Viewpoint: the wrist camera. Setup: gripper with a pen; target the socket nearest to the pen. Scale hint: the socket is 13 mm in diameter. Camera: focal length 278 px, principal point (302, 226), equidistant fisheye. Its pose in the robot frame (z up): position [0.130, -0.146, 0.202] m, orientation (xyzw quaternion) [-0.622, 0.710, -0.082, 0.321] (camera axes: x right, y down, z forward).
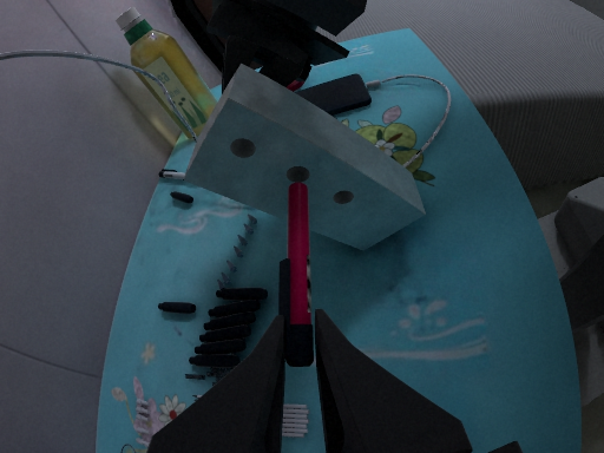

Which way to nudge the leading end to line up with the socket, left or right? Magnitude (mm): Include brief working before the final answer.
Leading end at (298, 187), socket at (298, 174)
Gap along the axis ≈ 13.0 mm
Pushed straight in, it lands at (297, 169)
Its miss has a component of 0.2 px left
Scale that way ≈ 1.86 px/mm
Offset = 0.2 / 1.86 = 0.1 mm
Final answer: 0.1 mm right
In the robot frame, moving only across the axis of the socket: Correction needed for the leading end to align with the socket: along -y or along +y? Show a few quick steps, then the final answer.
Move right ≈ 0.1 mm, along [0.00, -0.94, -0.35]
Move to the far side ≈ 3.9 mm, along [0.00, 0.35, -0.94]
y: 0.1 × -0.94 + 3.9 × 0.35 = 1.3 mm
Final answer: +y
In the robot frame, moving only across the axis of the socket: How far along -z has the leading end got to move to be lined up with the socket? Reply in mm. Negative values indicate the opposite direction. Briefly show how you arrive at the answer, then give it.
Move right ≈ 0.1 mm, along [0.00, -0.94, -0.35]
Move to the far side ≈ 3.9 mm, along [0.00, 0.35, -0.94]
z: 0.1 × -0.35 + 3.9 × -0.94 = -3.7 mm
Final answer: 3.7
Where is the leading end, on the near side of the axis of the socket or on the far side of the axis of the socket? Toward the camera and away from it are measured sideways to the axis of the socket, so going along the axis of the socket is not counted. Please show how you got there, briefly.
Leading end at (298, 187), socket at (298, 174)
Gap along the axis ≈ 13.0 mm
Pushed straight in, it lands at (297, 169)
Its miss has a component of 5.1 px to the near side
Scale that way ≈ 1.31 px/mm
Offset = 5.1 / 1.31 = 3.9 mm
Final answer: Near side
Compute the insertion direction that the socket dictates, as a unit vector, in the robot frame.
[1.00, 0.00, 0.00]
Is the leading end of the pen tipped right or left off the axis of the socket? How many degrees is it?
0 degrees
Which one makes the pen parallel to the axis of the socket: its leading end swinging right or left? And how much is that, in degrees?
0 degrees
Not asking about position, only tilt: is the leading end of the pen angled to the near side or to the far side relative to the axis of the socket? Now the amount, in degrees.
7 degrees to the near side
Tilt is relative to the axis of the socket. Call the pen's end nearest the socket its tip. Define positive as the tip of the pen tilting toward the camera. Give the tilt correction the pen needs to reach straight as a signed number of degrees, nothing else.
-7
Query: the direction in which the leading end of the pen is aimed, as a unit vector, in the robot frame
[0.99, -0.05, 0.11]
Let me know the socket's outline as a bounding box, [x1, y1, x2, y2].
[286, 166, 309, 182]
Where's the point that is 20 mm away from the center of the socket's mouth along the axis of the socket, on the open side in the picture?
(298, 203)
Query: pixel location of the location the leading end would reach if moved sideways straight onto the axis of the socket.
(298, 192)
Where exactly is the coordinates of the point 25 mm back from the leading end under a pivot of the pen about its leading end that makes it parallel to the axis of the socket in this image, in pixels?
(298, 229)
